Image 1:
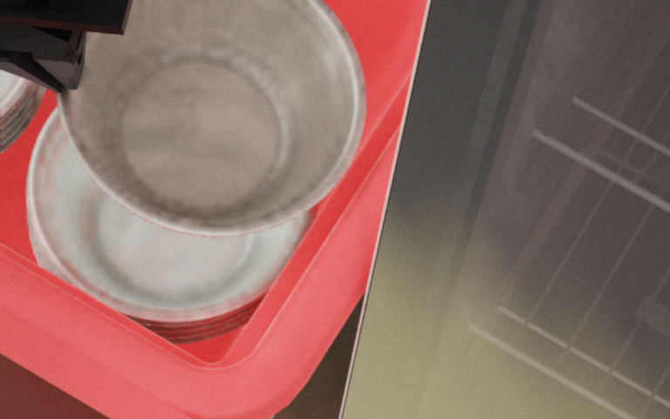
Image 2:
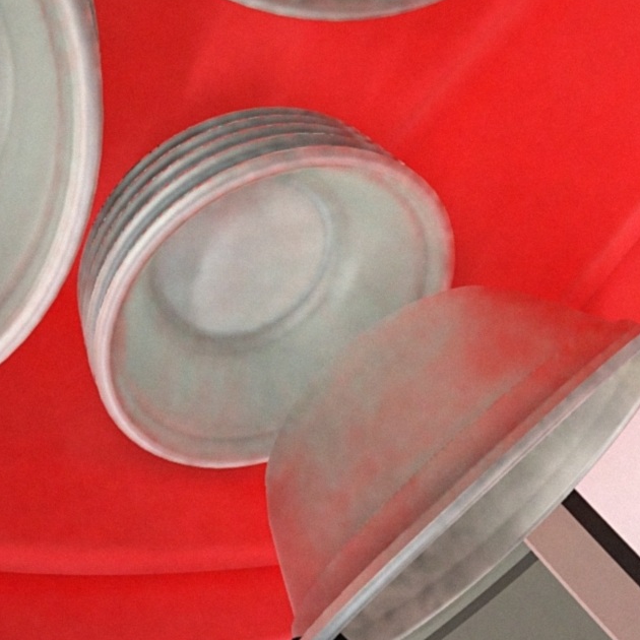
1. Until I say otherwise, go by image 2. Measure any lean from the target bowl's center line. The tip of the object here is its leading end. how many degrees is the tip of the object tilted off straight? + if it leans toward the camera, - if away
+4°
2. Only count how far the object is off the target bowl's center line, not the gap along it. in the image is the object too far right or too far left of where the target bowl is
too far right
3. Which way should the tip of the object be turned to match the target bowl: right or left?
Right
